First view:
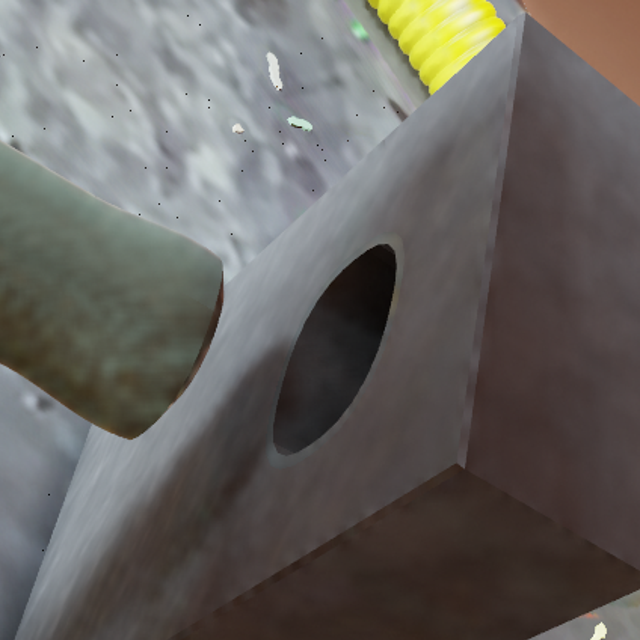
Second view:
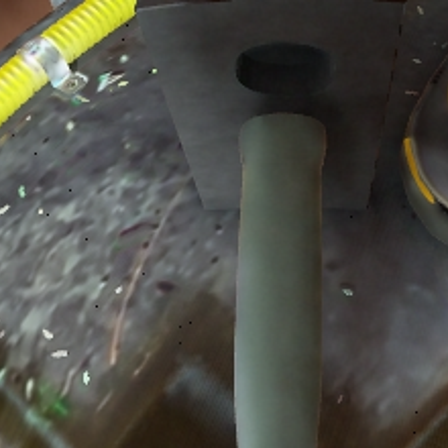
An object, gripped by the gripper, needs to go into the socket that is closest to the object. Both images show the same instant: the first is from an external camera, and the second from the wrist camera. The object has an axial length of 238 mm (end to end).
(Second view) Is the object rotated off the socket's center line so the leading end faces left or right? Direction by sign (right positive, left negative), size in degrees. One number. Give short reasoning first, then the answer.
Leading end at (283, 129)
50 mm back along its center line: (278, 272)
If it were straight, that would be at (278, 271)
The difference has a component of 1.0 px right
At about 3.73 px/mm, that's 1.0 / 3.73 = 0.3 mm
Its back end leans asin(0.3 / 50) = 0° that way
Final answer: 0

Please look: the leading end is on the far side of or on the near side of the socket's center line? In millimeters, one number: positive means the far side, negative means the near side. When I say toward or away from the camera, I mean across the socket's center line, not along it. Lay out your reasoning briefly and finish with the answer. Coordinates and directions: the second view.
The second view: leading end at (283, 129), socket at (284, 70)
The first view: leading end at (183, 354), socket at (333, 347)
Let g be the gap along the axis, d the offset away from the second view's camera, and s the offset to the right in the second view
s ≈ 0.6 mm
In the second view it looks 19.3 mm out along the axis: 0.7 g + 0.72 d = 19.3
In the first view it looks 15.1 mm out along the axis: 0.94 g + 0.28 d - 0.22 s = 15.1
Solving: g = 11.6 mm, d = 15.6 mm
Final answer: 15.6

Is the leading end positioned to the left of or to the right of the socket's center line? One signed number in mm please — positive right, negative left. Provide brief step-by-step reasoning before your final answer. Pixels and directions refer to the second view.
Leading end at (283, 129), socket at (284, 70)
Gap along the axis ≈ 11.7 mm
Pushed straight in, it lands at (285, 103)
Its miss has a component of 2.1 px right
Scale that way ≈ 3.34 px/mm
Offset = 2.1 / 3.34 = 0.6 mm
Final answer: 0.6
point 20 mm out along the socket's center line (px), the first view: (188, 259)
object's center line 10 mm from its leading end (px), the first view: (110, 314)
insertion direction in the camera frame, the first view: [0.76, 0.46, 0.47]
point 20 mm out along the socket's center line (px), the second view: (282, 117)
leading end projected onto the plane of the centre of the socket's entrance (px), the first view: (263, 398)
